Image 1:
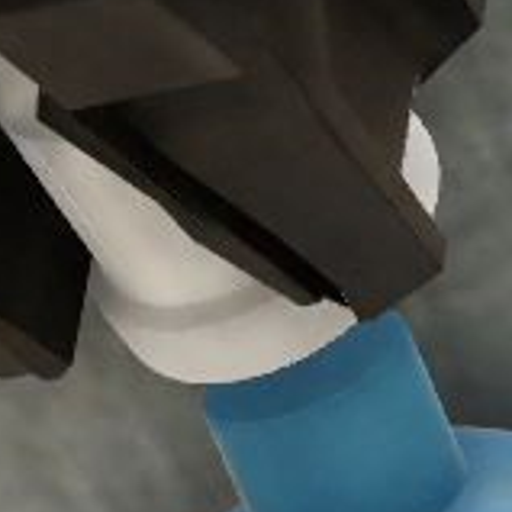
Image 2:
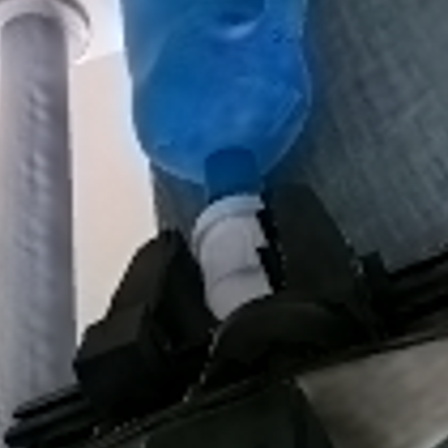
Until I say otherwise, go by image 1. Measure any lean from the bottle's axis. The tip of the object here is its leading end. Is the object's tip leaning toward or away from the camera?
It's leaning away from the camera.
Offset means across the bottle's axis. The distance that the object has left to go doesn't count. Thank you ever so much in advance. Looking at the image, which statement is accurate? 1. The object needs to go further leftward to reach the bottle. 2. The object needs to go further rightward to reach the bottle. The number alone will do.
1
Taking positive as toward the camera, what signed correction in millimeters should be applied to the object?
+1.7 mm
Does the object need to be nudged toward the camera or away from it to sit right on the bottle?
Toward it
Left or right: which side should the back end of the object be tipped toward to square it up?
Right
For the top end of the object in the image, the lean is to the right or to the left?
left
